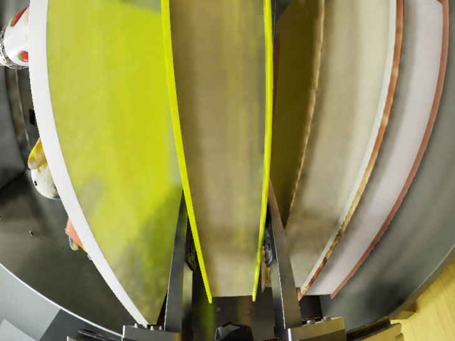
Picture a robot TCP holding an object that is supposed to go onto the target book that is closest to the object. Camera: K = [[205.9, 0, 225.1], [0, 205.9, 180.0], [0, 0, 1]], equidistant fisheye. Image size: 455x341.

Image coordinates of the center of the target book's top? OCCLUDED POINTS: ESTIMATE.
(276, 136)
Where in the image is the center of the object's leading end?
(248, 133)
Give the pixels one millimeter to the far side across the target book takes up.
0.2
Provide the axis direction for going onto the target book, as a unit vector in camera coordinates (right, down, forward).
[0.99, 0.09, -0.07]
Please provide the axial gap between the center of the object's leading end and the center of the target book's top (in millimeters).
26
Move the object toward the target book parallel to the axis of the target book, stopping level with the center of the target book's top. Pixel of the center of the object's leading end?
(279, 136)
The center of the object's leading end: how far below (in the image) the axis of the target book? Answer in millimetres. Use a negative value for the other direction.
-1
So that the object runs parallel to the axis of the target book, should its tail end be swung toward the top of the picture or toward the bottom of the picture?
Up
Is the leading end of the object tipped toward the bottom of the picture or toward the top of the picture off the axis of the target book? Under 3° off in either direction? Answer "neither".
Up
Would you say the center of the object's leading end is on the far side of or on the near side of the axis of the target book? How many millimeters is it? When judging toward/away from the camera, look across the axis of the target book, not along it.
Hard to tell from this view: probably between 25 mm to the near side and 0 mm. A closer look or another angle would help.
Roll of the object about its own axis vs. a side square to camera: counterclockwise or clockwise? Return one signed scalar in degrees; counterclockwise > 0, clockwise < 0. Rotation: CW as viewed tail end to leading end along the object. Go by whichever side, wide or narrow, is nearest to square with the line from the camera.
-18
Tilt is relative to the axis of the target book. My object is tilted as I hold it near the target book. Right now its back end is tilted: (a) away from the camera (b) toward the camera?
b
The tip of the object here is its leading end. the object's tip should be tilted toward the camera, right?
yes
